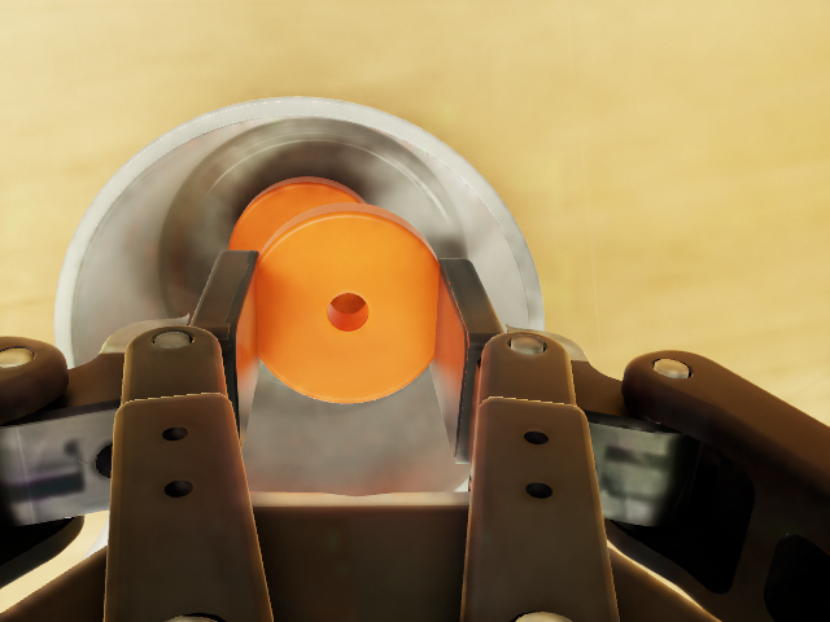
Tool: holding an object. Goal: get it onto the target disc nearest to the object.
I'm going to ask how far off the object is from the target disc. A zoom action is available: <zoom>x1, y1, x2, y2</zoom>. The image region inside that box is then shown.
<zoom>70, 0, 500, 430</zoom>
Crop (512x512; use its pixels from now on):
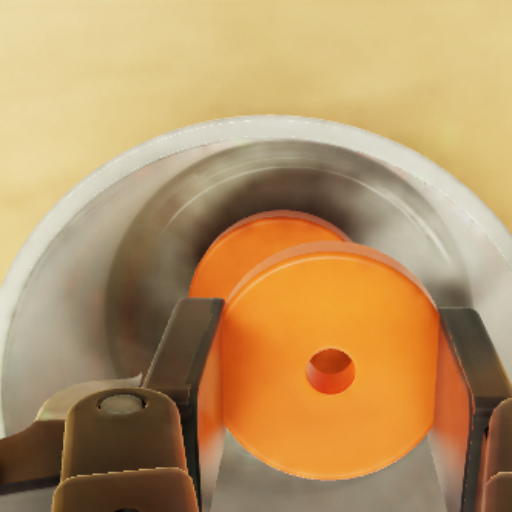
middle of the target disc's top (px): [283, 312]
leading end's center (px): [330, 352]
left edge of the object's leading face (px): [214, 354]
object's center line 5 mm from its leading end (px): [330, 361]

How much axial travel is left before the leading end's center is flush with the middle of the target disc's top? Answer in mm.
Can't tell exactly when looking along the axis: roughly 22 to 42 mm. A look from the side would help.
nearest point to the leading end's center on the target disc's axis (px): [272, 363]
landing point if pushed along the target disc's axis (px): [331, 302]

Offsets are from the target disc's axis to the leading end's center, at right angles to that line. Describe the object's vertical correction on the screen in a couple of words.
Move it down

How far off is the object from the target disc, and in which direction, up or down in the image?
1.7 mm up
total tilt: 1°
